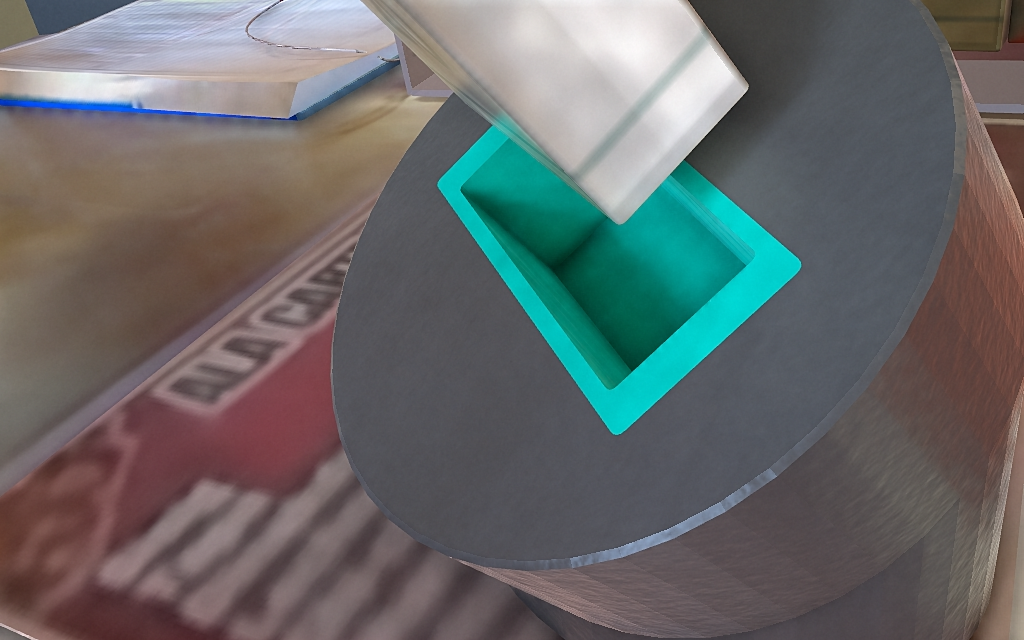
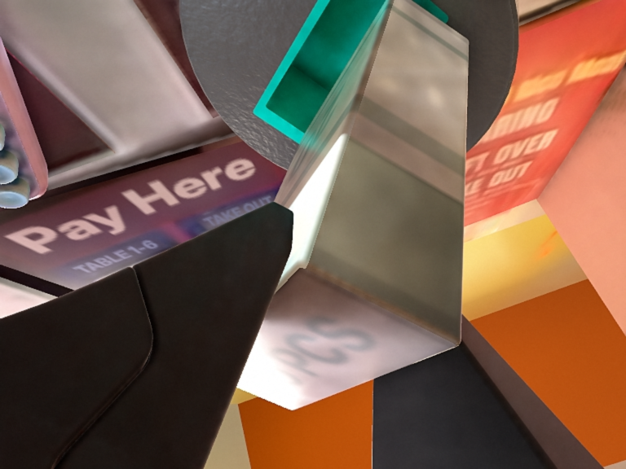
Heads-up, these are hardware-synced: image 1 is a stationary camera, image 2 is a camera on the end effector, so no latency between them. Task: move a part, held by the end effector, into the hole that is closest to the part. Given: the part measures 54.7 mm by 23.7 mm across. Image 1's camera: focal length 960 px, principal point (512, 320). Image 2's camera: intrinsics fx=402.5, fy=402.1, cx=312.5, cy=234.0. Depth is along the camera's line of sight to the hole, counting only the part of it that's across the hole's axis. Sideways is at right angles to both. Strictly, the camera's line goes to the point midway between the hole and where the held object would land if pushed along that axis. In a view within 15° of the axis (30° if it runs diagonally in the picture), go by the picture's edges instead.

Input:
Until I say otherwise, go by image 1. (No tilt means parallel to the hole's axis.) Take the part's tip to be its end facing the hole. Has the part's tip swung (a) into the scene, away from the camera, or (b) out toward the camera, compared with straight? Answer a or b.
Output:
b
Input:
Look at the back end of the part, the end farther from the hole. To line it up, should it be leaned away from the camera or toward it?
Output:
Toward it
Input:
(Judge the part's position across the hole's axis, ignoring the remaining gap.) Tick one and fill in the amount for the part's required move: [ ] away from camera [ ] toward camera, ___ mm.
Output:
Toward camera, 9 mm
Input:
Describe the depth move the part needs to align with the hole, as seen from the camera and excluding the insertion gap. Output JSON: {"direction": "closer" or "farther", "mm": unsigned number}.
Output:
{"direction": "closer", "mm": 9}
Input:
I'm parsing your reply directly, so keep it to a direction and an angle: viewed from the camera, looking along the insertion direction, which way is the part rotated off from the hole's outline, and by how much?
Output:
counterclockwise 5.1°
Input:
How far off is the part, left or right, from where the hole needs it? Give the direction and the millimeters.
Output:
12 mm right
